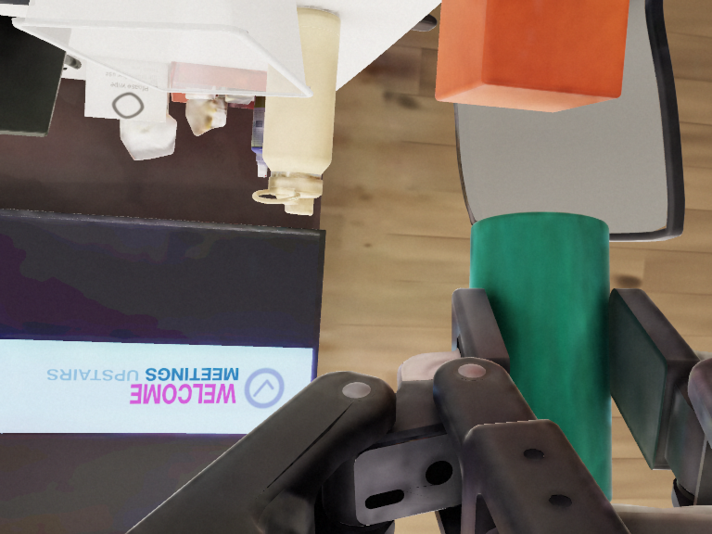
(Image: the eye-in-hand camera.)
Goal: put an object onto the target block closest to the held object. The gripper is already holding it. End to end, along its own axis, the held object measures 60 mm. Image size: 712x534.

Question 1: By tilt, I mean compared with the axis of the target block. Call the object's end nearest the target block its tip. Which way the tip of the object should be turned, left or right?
It should be turned to the right.
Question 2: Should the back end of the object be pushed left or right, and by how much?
Left, 4°
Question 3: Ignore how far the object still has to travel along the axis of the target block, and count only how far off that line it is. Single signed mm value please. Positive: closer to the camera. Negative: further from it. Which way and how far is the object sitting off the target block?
-12.1
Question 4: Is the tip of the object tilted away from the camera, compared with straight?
Yes
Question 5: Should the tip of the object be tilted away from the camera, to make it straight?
No
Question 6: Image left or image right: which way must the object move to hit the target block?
Image left
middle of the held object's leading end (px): (538, 225)
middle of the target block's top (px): (521, 100)
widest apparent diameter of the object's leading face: 138 px
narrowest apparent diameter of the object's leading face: 29 px
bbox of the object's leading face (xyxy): [470, 210, 609, 238]
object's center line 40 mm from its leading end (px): (537, 403)
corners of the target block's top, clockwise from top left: (432, 102), (480, 83), (623, 98), (554, 114)
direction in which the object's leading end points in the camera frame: [0.04, -0.99, 0.16]
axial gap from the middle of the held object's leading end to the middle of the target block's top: 26.2 mm
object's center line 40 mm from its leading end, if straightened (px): (524, 397)
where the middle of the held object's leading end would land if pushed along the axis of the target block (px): (547, 109)
